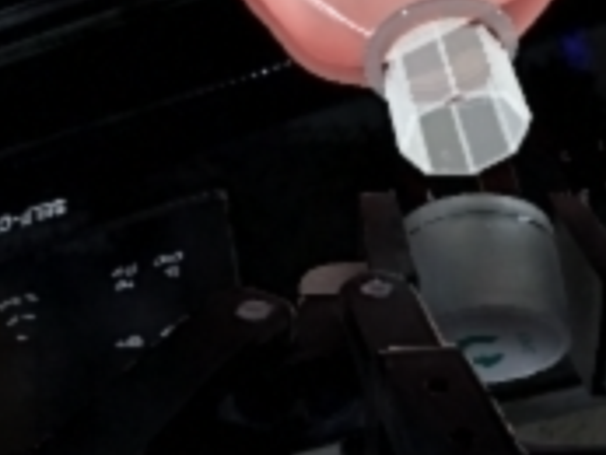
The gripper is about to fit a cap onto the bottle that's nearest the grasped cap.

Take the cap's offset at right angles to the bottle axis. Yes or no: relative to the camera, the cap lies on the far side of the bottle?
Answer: Yes

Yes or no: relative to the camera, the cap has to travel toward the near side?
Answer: Yes

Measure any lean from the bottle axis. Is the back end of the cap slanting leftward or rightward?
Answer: It slants leftward.

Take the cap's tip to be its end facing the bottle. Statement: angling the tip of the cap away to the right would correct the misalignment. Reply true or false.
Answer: false

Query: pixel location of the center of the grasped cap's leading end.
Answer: (471, 238)

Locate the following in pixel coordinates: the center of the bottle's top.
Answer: (464, 135)

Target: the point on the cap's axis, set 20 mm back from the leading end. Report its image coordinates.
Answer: (485, 333)

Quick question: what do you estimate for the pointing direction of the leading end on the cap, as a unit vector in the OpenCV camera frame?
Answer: [0.00, -0.73, 0.69]

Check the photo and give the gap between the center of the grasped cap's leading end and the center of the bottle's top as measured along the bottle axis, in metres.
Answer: 0.014 m

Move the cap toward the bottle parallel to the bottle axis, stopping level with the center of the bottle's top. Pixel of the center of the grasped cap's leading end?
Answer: (455, 182)

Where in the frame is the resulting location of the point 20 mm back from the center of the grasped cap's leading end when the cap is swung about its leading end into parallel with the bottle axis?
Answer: (498, 331)
